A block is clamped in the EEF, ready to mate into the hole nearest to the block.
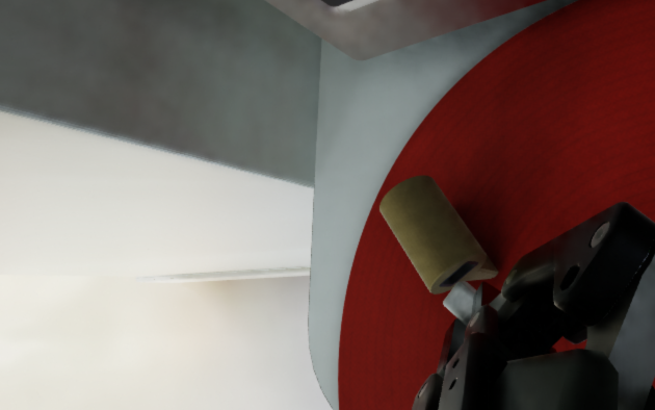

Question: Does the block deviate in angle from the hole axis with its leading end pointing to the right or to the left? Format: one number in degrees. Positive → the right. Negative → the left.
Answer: -14

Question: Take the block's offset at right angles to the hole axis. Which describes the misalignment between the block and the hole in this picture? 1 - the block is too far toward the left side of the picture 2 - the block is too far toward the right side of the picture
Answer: 1

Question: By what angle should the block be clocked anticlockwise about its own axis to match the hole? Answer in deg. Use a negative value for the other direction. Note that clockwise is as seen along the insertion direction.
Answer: 2

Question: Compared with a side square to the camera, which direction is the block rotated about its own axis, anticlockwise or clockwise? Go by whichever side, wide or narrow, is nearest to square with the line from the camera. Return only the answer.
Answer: anticlockwise

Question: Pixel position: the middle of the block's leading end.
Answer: (453, 291)

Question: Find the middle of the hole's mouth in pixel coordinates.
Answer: (459, 274)

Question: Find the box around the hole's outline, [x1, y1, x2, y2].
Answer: [441, 263, 476, 284]

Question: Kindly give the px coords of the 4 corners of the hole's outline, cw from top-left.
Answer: (441, 284), (465, 263), (476, 264), (453, 284)

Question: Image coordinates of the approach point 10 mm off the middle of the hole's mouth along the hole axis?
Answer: (472, 293)

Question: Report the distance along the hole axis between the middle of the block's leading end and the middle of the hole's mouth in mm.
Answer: 5 mm

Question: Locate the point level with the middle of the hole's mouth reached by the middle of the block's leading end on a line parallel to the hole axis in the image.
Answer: (447, 282)
